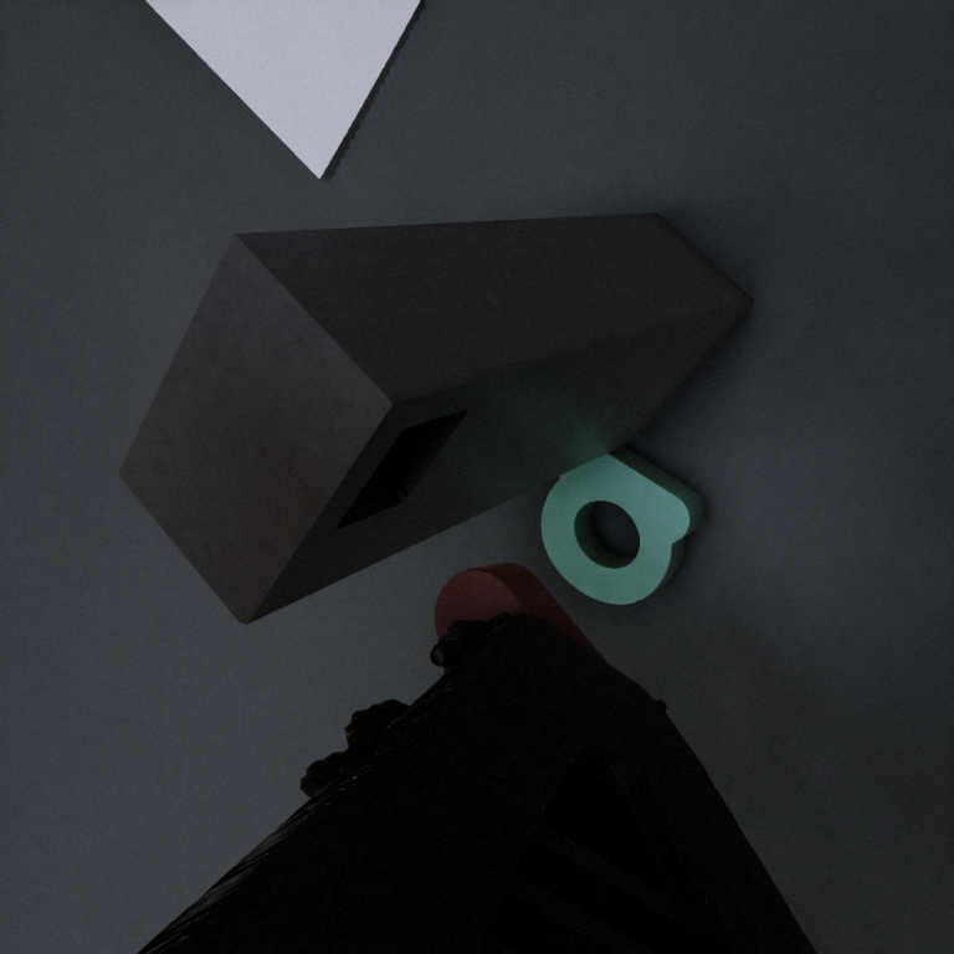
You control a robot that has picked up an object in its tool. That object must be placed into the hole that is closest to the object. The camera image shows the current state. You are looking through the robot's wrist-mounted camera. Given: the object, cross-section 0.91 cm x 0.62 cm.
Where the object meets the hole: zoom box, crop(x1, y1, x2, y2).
crop(220, 350, 550, 680)
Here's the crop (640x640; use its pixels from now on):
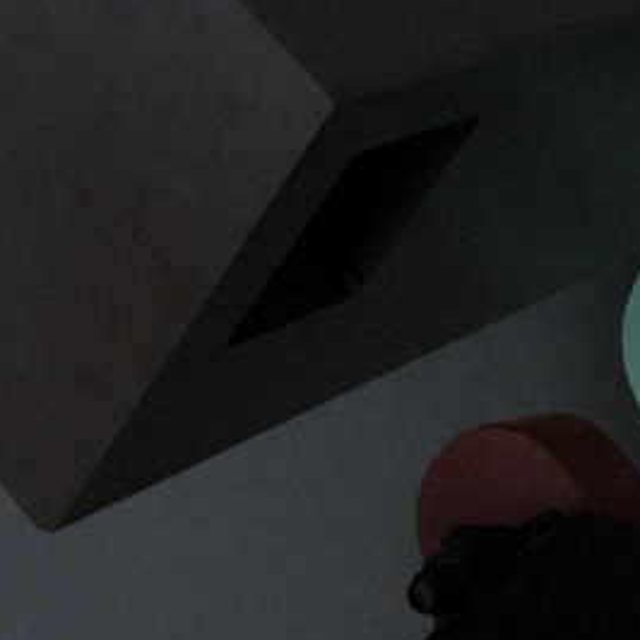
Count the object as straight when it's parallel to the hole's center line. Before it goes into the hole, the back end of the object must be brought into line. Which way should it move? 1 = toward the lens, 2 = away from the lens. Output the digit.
2
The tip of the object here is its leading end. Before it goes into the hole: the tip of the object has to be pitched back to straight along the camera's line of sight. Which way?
Toward the lens
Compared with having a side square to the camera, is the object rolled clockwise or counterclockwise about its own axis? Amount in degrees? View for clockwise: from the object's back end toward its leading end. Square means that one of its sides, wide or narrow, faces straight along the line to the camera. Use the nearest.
29° counterclockwise
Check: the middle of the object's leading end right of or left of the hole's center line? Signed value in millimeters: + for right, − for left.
-3
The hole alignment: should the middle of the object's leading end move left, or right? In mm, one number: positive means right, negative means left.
3
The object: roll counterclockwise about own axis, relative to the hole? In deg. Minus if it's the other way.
-9
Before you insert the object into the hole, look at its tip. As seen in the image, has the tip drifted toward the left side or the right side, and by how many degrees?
The right side, 4 degrees
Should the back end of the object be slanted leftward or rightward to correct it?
It should be slanted rightward.
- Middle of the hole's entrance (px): (354, 230)
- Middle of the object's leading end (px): (472, 442)
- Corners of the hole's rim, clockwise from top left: (354, 153), (486, 111), (354, 296), (220, 351)
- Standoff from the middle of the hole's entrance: 12 mm
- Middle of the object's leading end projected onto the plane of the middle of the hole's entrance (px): (314, 267)
